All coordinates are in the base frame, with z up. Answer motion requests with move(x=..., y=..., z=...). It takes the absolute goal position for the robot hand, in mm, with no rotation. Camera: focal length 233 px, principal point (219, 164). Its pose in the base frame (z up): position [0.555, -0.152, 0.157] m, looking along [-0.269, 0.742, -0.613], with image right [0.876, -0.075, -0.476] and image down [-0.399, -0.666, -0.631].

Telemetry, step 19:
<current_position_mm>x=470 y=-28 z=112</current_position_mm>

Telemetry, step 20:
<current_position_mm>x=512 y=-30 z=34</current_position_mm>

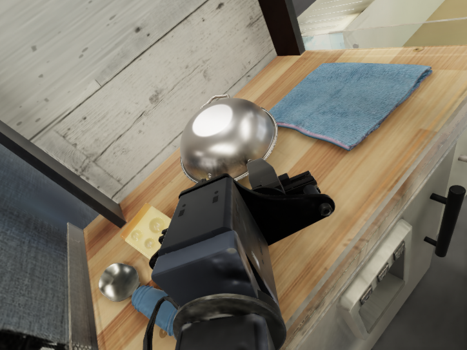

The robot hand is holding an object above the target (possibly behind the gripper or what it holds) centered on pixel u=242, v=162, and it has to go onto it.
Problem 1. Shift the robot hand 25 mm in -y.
move(x=512, y=-55, z=34)

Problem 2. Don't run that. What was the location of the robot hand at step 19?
x=470 y=-28 z=112

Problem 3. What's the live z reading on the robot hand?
34 mm
